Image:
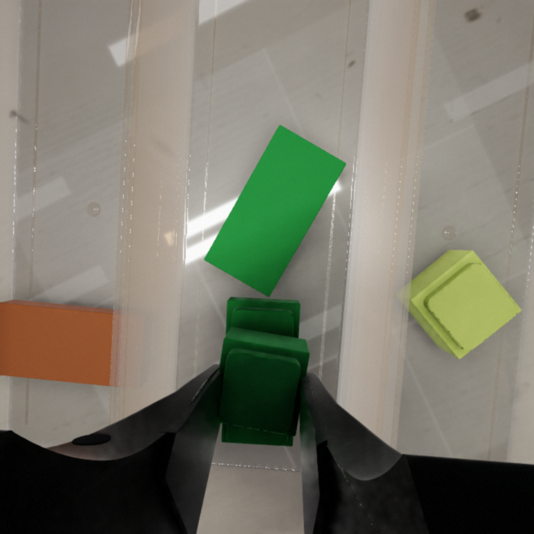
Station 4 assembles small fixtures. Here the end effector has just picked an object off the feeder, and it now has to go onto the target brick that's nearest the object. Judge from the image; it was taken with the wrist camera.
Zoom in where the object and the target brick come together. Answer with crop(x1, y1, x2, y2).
crop(80, 220, 380, 520)
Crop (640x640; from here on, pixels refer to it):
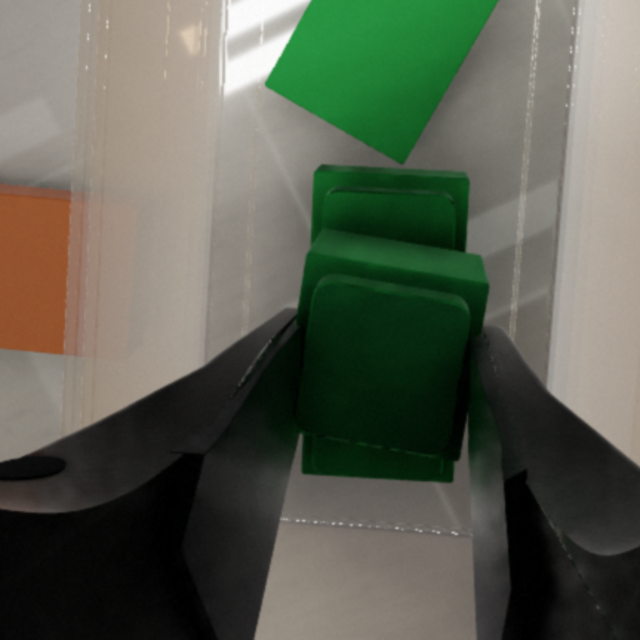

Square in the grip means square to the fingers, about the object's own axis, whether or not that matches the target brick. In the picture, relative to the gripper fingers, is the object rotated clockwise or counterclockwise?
It's rotated clockwise.

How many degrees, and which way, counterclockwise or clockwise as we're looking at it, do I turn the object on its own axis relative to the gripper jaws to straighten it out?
7 degrees counterclockwise

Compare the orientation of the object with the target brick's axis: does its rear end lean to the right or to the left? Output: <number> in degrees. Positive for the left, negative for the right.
1

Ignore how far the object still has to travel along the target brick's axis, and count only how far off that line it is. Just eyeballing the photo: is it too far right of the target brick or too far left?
It's too far right.

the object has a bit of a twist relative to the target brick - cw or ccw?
cw

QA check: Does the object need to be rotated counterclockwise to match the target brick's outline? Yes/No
Yes

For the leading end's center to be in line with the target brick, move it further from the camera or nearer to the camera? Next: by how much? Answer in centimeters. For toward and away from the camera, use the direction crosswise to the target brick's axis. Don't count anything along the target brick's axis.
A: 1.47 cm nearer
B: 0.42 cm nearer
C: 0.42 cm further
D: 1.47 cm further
C

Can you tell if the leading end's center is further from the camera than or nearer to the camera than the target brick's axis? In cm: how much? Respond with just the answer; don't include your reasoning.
0.42 cm nearer
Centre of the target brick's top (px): [383, 337]
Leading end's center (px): [389, 319]
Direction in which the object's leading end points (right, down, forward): [0.04, -0.06, 1.00]
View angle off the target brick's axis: 21°
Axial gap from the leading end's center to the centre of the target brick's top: 0.13 cm
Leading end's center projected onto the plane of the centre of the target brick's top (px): [389, 317]
